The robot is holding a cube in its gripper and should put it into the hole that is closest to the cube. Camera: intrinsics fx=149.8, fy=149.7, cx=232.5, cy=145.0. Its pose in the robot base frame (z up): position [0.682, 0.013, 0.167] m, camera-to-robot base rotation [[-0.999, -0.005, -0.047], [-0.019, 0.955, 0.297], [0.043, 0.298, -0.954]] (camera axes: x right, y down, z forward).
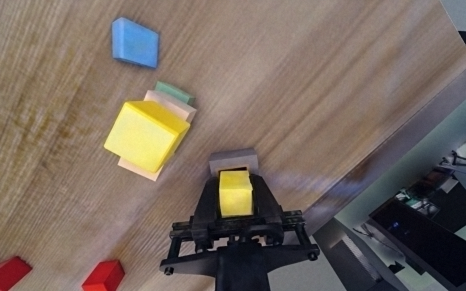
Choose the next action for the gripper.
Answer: Swing the cube's tail end 4° toward the viewer, pivoting on its leading end. Twist it 7° anticlockwise, as seen from its tail end. Move the cube 0.7 mm toward the viewer. Then push it straight in.
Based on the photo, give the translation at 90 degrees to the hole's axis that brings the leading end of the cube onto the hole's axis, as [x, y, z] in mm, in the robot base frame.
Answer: [0.3, -0.6, 0.0]
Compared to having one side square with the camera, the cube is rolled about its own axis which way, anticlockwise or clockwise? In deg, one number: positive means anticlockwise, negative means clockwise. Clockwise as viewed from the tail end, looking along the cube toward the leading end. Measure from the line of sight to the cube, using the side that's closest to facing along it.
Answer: -3
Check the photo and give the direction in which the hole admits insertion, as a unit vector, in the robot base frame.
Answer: [0.00, 0.00, -1.00]
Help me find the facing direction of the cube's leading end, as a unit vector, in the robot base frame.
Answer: [0.00, -0.07, -1.00]
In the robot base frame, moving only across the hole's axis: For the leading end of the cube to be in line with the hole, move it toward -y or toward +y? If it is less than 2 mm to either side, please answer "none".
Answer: none
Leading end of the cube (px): (234, 182)
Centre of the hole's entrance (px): (234, 181)
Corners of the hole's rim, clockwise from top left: (218, 170), (246, 166), (249, 191), (222, 194)
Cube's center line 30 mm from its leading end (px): (236, 202)
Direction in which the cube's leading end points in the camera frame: [-0.04, -0.37, 0.93]
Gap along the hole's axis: 1.2 mm
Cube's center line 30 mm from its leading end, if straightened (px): (236, 200)
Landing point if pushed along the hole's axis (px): (234, 181)
